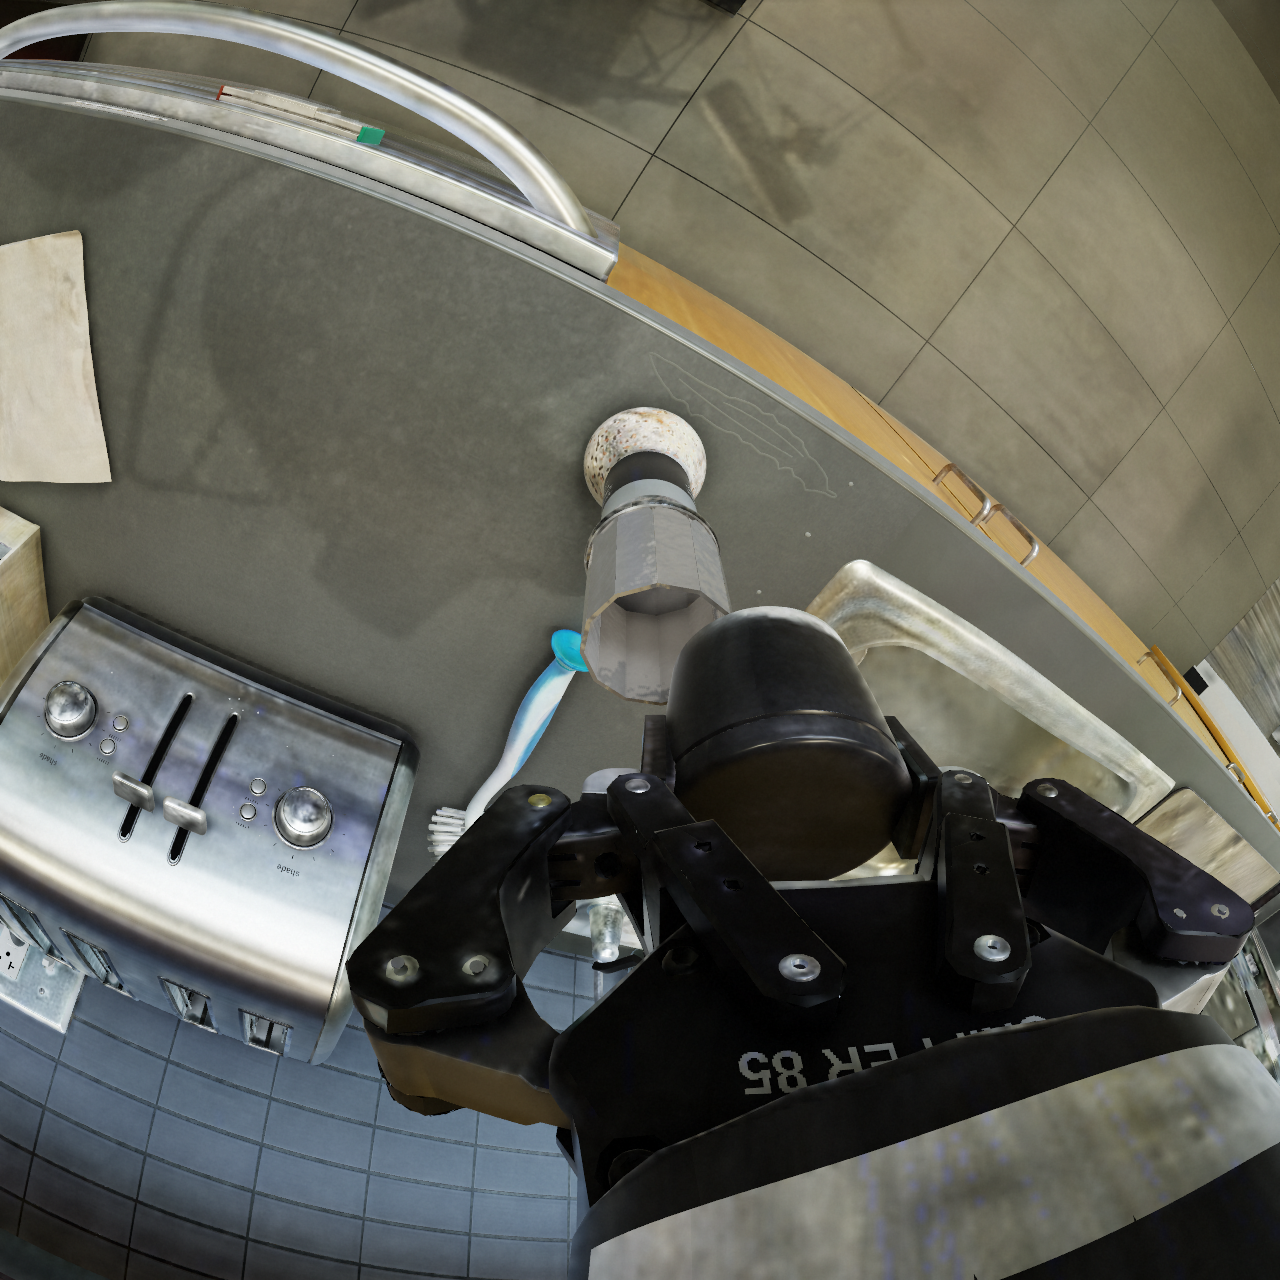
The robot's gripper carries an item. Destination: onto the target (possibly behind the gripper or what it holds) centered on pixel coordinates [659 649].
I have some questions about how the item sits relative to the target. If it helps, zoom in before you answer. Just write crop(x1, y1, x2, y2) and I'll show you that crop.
crop(520, 500, 1000, 980)
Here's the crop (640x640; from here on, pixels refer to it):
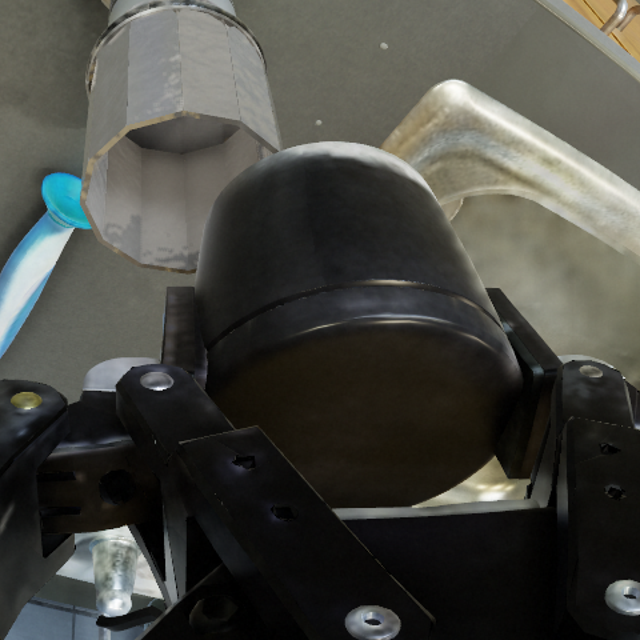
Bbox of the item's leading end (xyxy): [202, 138, 438, 319]
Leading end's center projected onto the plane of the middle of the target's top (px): (306, 171)
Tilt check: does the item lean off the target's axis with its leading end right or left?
Right
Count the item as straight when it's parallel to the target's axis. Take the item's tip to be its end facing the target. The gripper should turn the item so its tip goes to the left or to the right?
So the tip goes to the left.
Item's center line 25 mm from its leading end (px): (335, 324)
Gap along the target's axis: 22 mm
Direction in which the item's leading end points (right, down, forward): [0.03, -0.62, 0.79]
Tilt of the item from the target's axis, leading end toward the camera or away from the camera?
Away
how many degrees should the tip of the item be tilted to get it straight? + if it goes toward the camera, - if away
+2°
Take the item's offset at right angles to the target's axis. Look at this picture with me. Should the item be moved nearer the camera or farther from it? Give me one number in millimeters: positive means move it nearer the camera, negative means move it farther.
-3 mm
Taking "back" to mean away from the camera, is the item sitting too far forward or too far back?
too far forward
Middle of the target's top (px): (186, 198)
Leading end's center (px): (321, 237)
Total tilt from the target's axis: 3°
